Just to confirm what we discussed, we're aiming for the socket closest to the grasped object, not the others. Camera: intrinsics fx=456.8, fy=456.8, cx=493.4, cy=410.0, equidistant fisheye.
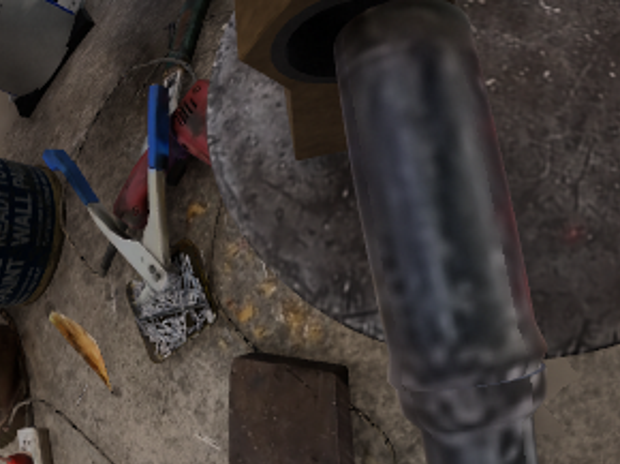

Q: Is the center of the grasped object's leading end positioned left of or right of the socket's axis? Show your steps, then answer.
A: Leading end at [402, 39], socket at [357, 41]
Gap along the axis ≈ 1.2 mm
Pushed straight in, it lands at [401, 35]
Its miss has a component of 44.0 px right
Scale that way ≈ 4.76 px/mm
Offset = 44.0 / 4.76 = 9.2 mm
So: Right
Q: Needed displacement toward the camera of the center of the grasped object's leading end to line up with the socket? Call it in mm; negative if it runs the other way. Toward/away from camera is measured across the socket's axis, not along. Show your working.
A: Leading end at [402, 39], socket at [357, 41]
Gap along the axis ≈ 1.2 mm
Pushed straight in, it lands at [401, 35]
Its miss has a component of 3.8 px away from the camera
Scale that way ≈ 2.29 px/mm
Offset = 3.8 / 2.29 = 1.7 mm
So: 1.7
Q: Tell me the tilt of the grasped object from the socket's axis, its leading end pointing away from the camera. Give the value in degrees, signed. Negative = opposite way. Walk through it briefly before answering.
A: If it were straight, the grasped object would be seen about 58° from end-on
It's seen about 55° from end-on
Its rear end leans 58 - 55 = 3° toward the camera, so its leading end points away from the camera
So: 3
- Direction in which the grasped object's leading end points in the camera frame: [-0.20, -0.95, -0.23]
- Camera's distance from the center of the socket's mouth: 10.8 cm
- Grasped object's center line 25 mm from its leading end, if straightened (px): [424, 136]
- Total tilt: 3°
